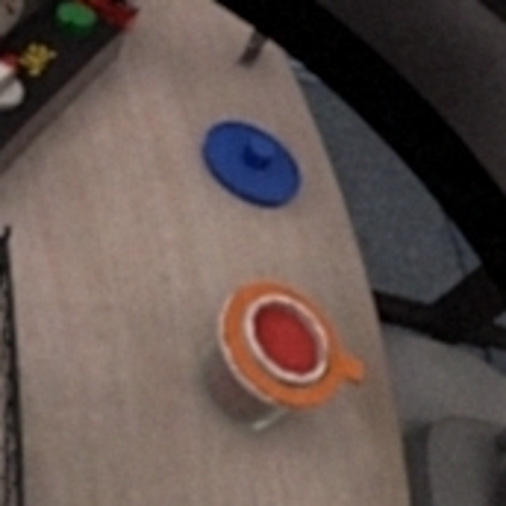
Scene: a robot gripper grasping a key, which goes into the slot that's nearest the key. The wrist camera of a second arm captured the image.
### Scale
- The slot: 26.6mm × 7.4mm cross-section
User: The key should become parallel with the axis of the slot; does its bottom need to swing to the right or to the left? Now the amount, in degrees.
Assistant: Unclear from this view: probably between 34° left and 5° left. I'd look again from closer, or from another side.
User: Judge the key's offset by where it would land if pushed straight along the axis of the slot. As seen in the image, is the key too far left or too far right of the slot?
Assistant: Too far right
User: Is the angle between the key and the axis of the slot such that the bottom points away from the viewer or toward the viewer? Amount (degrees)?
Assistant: Hard to tell from this view: probably between 27° toward and 2° away. A closer look or another angle would help.
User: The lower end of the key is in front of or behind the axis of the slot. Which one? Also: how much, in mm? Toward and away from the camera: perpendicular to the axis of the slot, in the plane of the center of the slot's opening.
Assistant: Unclear from this view: probably between 6.0 mm in front and 11.0 mm behind. A closer look or another angle would help.
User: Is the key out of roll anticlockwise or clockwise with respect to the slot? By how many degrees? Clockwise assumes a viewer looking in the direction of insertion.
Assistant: Unclear from this view: somewhere between 21° clockwise and 17° anticlockwise. A closer look or another angle would help.
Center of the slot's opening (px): [100, 8]
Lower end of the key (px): [123, 8]
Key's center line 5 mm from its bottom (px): [123, 3]
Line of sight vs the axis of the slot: 54°
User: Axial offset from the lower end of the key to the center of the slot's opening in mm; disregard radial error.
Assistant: Can't tell exactly at this size: roughly 0 to 43 mm. A closer look would help.
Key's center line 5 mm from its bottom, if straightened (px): [124, 4]
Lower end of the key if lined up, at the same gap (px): [102, 0]
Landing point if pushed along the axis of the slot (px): [121, 17]
